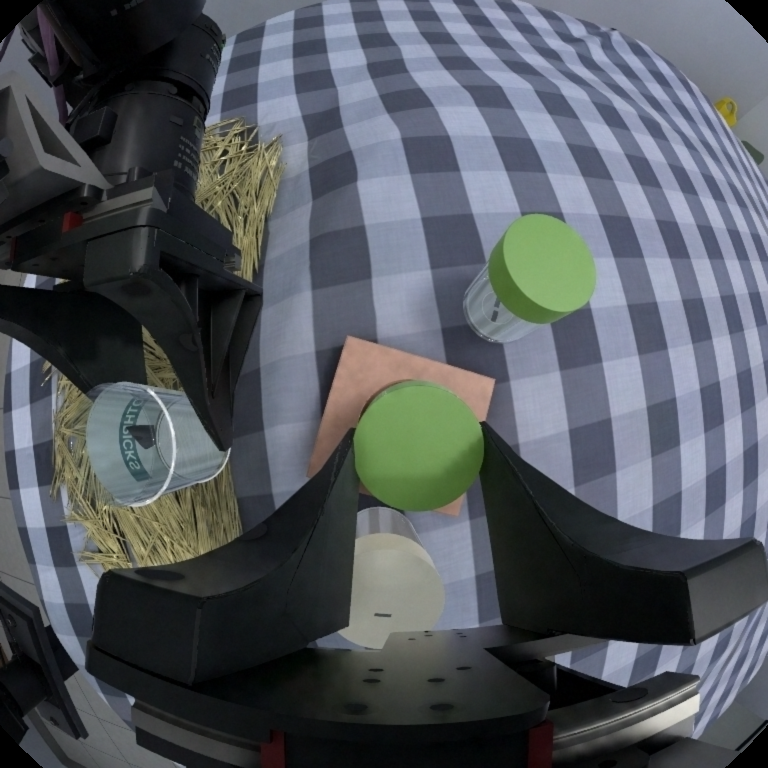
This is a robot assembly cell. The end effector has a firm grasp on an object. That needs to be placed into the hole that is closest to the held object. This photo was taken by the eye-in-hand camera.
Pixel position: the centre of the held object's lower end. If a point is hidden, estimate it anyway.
x=416, y=437
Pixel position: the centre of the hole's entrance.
x=408, y=430
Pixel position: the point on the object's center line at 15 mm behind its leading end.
x=418, y=447
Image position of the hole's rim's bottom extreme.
x=408, y=480
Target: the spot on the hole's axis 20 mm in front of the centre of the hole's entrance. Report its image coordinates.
x=413, y=431
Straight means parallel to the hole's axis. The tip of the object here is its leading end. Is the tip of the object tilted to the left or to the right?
The tip is tilted to the right.
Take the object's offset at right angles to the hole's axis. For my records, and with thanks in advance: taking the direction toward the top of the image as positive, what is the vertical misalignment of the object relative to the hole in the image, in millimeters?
-2 mm
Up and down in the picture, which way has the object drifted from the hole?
Down
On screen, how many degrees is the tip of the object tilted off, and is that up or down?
11°, up
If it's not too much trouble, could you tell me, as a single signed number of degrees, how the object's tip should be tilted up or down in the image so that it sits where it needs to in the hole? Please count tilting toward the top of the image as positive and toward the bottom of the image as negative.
-11°
